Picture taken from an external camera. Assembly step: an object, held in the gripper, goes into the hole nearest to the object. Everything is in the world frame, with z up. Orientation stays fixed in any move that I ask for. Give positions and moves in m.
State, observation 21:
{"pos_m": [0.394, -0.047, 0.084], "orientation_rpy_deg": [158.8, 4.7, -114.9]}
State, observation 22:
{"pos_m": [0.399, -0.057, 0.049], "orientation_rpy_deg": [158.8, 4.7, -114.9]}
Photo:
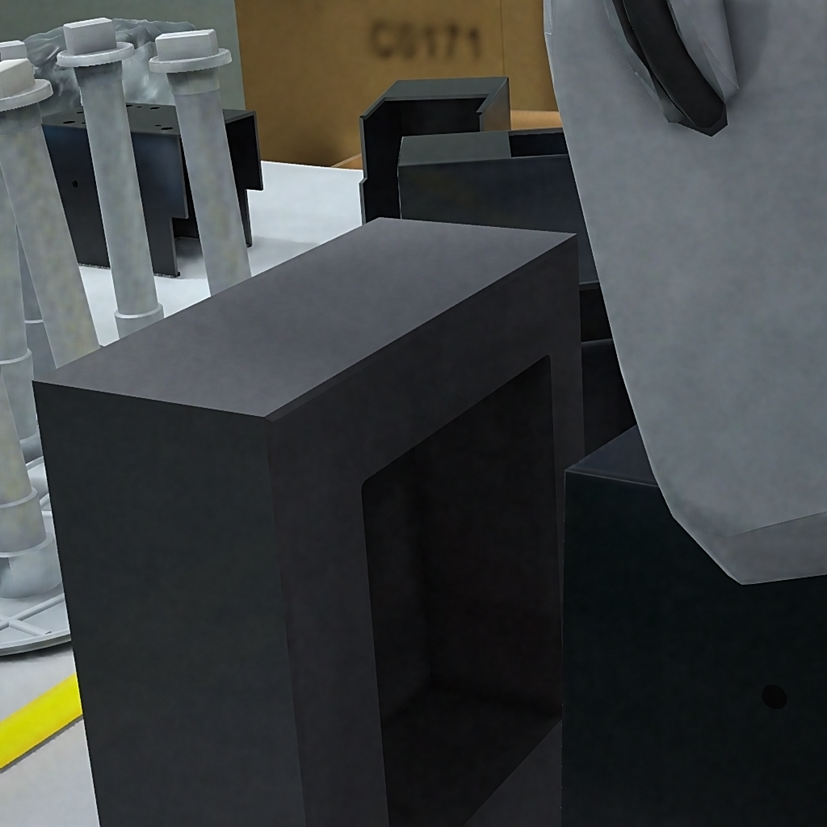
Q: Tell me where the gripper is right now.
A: [0.399, -0.057, 0.049]

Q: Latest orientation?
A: [158.8, 4.7, -114.9]
